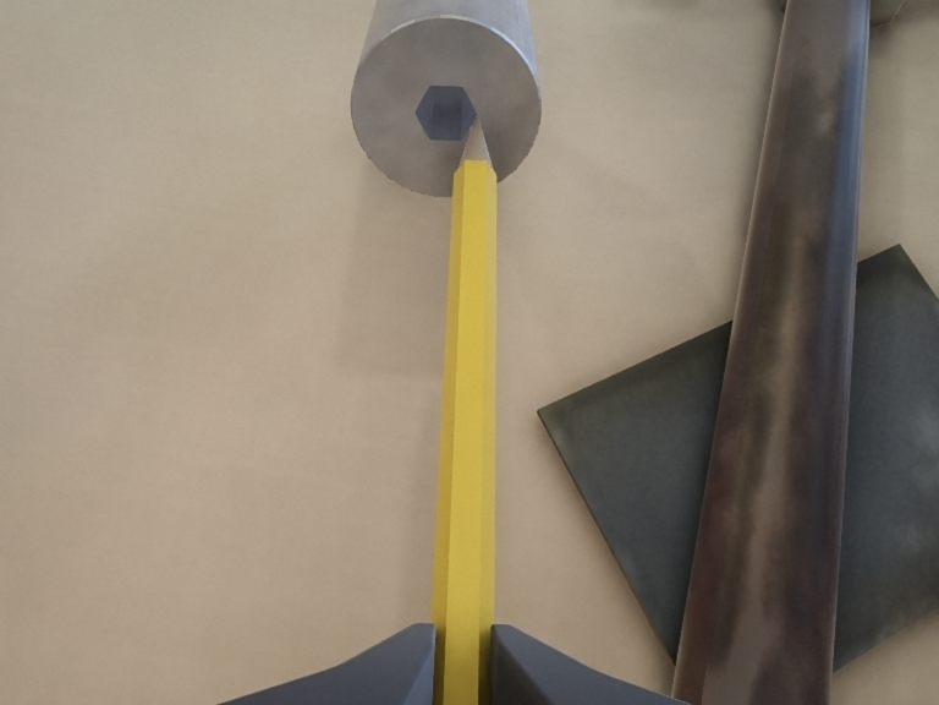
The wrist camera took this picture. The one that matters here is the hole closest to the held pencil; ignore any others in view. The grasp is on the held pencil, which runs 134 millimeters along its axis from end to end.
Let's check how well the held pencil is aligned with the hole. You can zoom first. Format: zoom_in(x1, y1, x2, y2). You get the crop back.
zoom_in(320, 40, 550, 270)
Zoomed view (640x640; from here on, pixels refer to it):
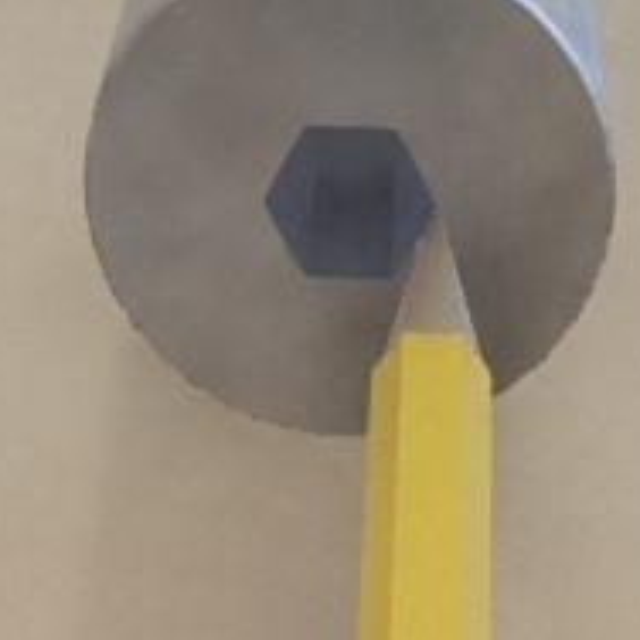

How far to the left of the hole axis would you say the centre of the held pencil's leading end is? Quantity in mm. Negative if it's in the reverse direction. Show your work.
Leading end at (436, 219), hole at (349, 204)
Gap along the axis ≈ 2.8 mm
Pushed straight in, it lands at (436, 202)
Its miss has a component of 86.1 px right
Scale that way ≈ 14.22 px/mm
Offset = 86.1 / 14.22 = 6.1 mm
Answer: -6.1

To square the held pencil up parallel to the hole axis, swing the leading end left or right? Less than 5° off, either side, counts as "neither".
neither

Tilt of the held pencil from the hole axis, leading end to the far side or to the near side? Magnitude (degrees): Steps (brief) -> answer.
If it were straight, the held pencil would be seen about 24° from end-on
It's seen about 37° from end-on
Its rear end leans 37 - 24 = 13° to the far side, so its leading end points to the near side
Answer: Near side, 13°
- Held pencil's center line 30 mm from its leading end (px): (427, 524)
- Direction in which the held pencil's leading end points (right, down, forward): [0.02, -0.79, 0.61]
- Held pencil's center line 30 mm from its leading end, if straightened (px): (436, 431)
